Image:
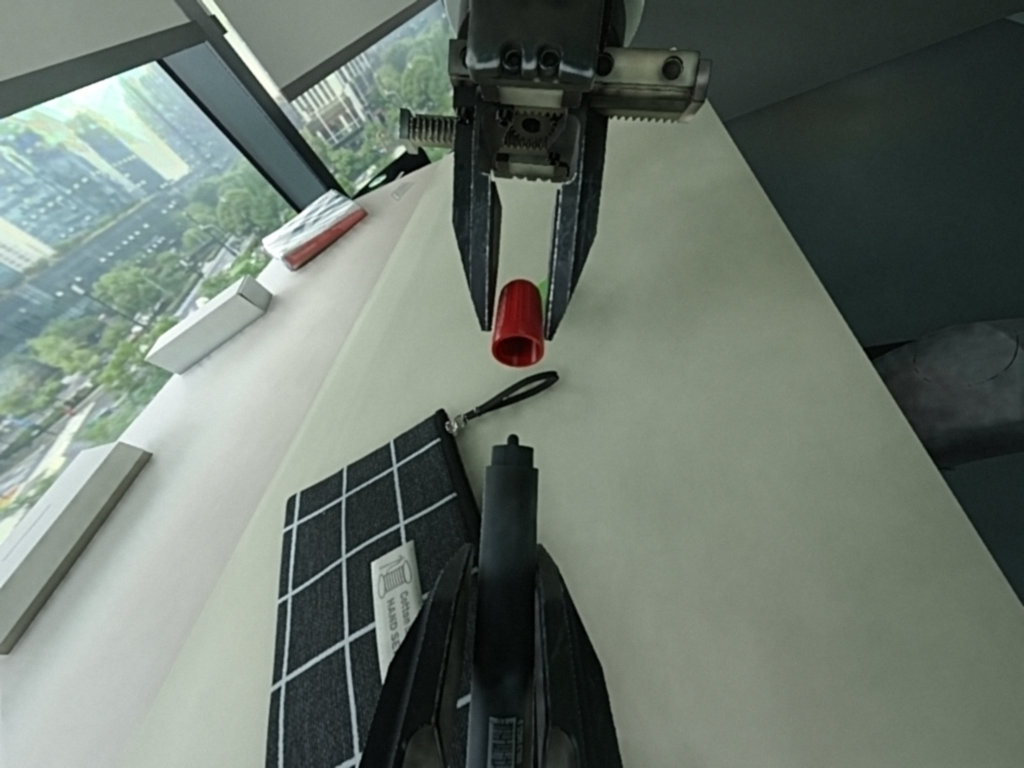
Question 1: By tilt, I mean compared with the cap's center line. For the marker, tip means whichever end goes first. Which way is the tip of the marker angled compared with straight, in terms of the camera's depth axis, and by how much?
Toward the camera, 15°
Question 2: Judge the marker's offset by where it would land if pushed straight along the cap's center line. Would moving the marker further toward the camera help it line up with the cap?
Yes
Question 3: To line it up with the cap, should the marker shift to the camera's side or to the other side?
the camera's side
